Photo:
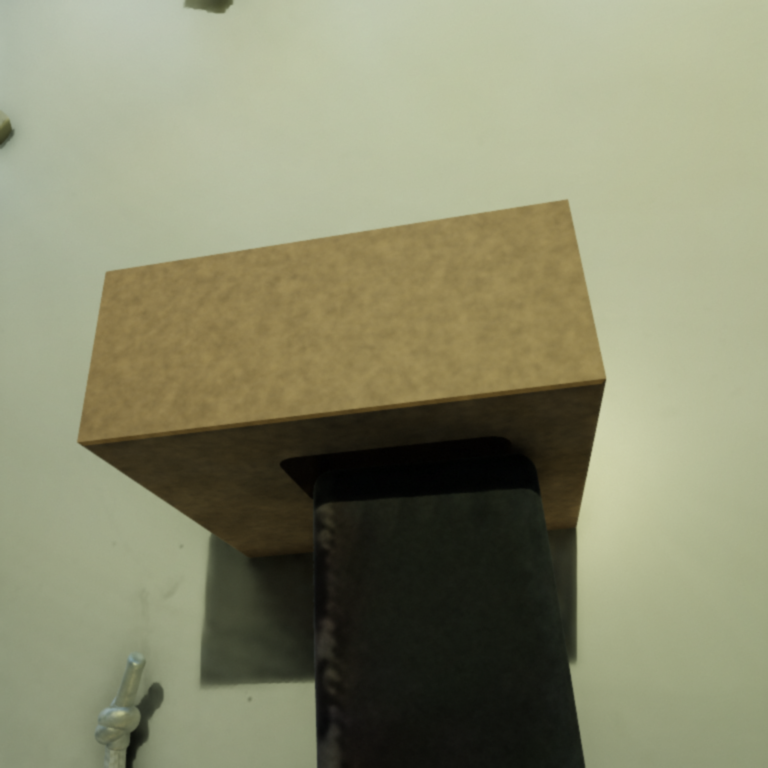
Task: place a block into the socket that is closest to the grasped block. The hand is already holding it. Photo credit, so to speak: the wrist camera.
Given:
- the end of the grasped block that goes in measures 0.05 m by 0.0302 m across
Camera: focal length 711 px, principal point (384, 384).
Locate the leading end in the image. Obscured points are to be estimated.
(426, 477)
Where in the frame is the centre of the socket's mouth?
(403, 471)
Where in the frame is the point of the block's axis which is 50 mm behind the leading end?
(447, 712)
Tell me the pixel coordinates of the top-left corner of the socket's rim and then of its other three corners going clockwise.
(274, 459), (513, 432), (516, 482), (313, 503)
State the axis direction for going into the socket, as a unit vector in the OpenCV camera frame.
[-0.04, -0.89, 0.46]
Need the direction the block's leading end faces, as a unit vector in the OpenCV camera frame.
[-0.06, -0.89, 0.45]
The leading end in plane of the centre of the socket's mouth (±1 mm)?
yes
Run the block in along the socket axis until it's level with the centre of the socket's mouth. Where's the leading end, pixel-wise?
(426, 477)
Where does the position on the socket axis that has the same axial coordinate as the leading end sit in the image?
(403, 472)
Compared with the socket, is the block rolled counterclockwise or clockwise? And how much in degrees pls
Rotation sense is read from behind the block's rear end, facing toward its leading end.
clockwise, 1.4 degrees
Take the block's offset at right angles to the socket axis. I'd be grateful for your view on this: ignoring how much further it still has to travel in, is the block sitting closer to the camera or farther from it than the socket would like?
farther
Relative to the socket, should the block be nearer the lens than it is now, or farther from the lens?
Nearer
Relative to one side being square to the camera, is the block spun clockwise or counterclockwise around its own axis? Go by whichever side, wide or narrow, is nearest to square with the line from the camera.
counterclockwise
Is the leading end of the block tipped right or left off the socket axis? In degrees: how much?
left, 0.6 degrees
